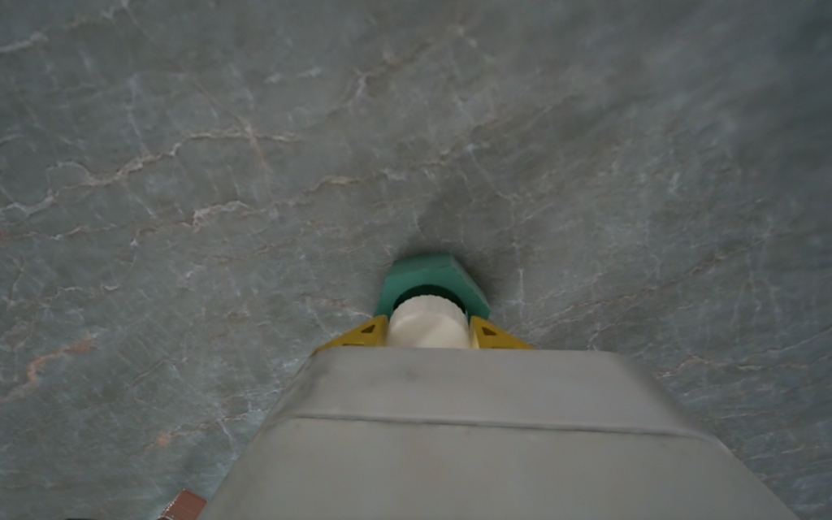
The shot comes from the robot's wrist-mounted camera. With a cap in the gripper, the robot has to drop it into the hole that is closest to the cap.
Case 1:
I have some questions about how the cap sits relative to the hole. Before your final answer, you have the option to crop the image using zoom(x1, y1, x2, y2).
zoom(360, 280, 490, 410)
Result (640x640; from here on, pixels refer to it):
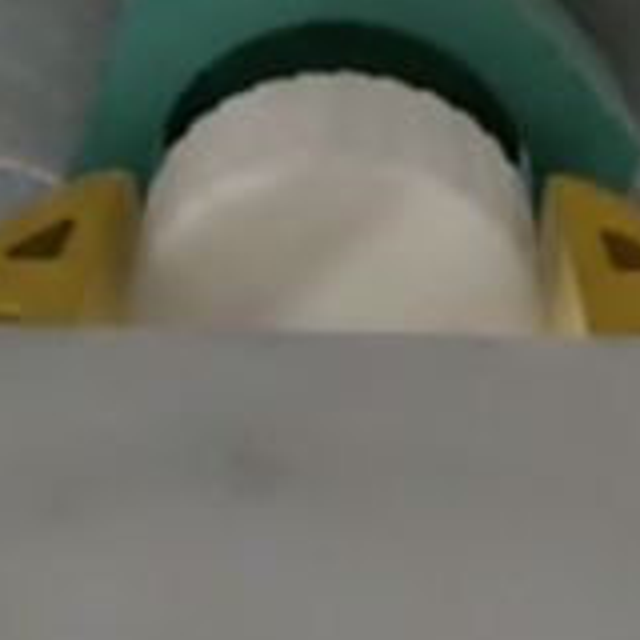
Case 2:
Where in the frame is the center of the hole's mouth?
[338, 195]
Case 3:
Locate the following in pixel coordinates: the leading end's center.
[337, 244]
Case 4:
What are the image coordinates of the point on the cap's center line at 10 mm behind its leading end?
[336, 305]
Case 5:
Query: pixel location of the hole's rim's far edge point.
[332, 357]
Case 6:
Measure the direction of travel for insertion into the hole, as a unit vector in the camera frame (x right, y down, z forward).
[0.07, -0.30, 0.95]
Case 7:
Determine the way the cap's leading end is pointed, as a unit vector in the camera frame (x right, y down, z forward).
[0.05, -0.36, 0.93]
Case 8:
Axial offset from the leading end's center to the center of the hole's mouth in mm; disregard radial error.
6.8 mm
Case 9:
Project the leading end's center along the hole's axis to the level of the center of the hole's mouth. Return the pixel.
[338, 211]
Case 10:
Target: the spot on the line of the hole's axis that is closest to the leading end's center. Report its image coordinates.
[337, 228]
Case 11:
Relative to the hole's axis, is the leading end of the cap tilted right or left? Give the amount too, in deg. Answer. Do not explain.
1° left
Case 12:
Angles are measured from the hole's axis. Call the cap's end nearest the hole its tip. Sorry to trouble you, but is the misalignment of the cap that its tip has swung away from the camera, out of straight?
No
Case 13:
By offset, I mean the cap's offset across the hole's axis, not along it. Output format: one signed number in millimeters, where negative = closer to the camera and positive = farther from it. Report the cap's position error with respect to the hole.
1.9
